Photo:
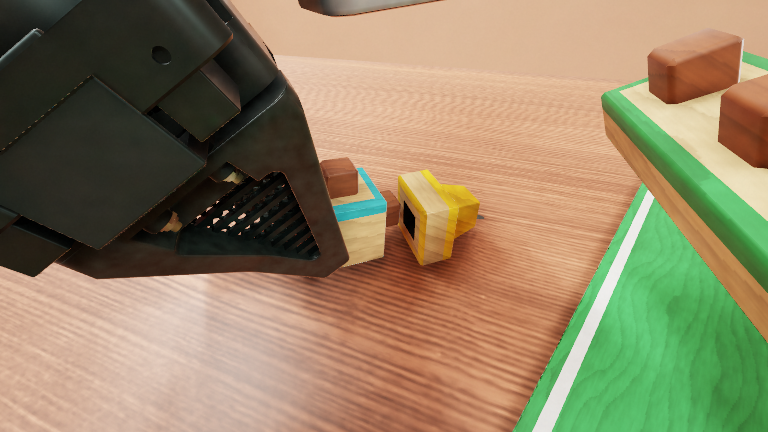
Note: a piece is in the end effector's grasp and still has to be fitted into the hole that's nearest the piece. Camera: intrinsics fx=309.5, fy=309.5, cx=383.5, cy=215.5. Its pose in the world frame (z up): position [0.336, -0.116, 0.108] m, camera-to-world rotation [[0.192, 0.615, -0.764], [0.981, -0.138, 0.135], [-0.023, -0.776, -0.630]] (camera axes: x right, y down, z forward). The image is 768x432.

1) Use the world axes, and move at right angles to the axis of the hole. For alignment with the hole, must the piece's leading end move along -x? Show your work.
Move toward the bottom of the picture ≈ 7.5 mm, along [0.65, 0.08, -0.76]
Move to the far side ≈ -6.7 mm, along [-0.75, -0.10, -0.65]
x: 7.5 × 0.65 + -6.7 × -0.75 = 9.9 mm
=> no

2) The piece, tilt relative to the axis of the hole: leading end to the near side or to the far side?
far side

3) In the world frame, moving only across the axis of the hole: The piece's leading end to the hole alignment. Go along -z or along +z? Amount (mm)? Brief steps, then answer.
Move toward the bottom of the picture ≈ 7.5 mm, along [0.65, 0.08, -0.76]
Move to the far side ≈ -6.7 mm, along [-0.75, -0.10, -0.65]
z: 7.5 × -0.76 + -6.7 × -0.65 = -1.3 mm
=> -z, 1.3 mm

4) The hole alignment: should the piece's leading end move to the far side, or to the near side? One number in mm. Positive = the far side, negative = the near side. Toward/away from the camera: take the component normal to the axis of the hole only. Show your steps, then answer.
Leading end at [395, 206], hole at [408, 220]
Gap along the axis ≈ 2.9 mm
Pushed straight in, it lands at [401, 205]
Its miss has a component of 4.2 px to the far side
Scale that way ≈ 0.63 px/mm
Offset = 4.2 / 0.63 = 6.7 mm
=> -6.7

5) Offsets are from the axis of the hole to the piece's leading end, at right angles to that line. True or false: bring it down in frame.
True

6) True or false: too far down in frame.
False

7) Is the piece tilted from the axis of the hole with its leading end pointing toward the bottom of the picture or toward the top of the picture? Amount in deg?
down, 1°

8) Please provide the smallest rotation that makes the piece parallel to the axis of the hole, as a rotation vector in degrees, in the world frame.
[4, 1, -3]

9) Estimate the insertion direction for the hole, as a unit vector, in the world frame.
[-0.13, 0.99, 0.00]

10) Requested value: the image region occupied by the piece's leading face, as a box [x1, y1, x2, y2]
[389, 187, 402, 226]

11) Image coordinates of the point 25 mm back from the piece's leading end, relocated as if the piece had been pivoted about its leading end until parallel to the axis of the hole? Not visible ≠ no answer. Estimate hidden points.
[344, 218]
